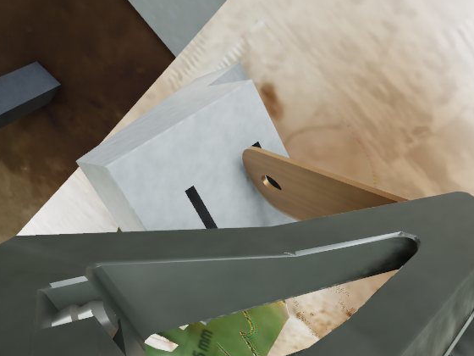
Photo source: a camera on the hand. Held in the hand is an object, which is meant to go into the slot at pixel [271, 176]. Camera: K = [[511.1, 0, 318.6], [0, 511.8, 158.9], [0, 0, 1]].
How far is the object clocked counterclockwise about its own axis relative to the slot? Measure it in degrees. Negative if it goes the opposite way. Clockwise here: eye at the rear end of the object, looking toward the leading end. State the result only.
1

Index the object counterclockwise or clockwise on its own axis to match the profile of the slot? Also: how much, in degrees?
clockwise, 1 degree

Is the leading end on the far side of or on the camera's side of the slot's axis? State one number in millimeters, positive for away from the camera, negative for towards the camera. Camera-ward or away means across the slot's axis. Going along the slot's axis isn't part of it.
-10

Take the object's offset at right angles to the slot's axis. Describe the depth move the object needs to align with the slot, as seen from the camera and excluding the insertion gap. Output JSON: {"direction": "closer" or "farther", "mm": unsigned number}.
{"direction": "farther", "mm": 10}

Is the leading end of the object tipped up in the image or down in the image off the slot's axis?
up

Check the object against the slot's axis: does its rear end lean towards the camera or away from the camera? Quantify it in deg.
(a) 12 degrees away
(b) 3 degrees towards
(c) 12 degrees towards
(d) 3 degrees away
d
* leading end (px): (248, 172)
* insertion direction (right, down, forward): [-0.62, -0.04, 0.79]
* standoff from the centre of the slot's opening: 2 mm
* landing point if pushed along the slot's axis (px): (244, 171)
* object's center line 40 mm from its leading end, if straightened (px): (333, 182)
